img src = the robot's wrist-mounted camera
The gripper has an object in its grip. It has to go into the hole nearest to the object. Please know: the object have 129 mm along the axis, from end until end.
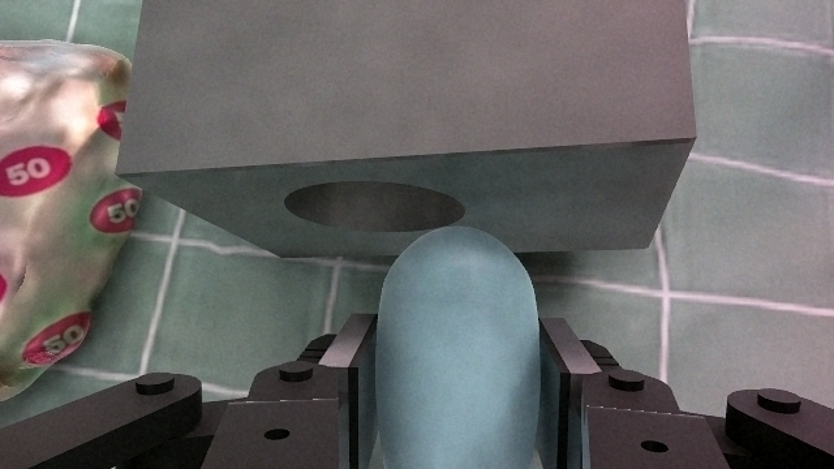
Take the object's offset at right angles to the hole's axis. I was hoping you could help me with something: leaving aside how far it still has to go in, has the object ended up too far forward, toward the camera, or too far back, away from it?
back
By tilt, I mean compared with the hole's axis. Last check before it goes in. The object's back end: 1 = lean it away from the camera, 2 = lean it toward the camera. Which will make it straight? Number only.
1
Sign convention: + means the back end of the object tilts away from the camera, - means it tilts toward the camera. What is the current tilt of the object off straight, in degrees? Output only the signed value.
-7
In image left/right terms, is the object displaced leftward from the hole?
No
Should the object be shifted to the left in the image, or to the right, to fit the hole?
It should be shifted to the left.
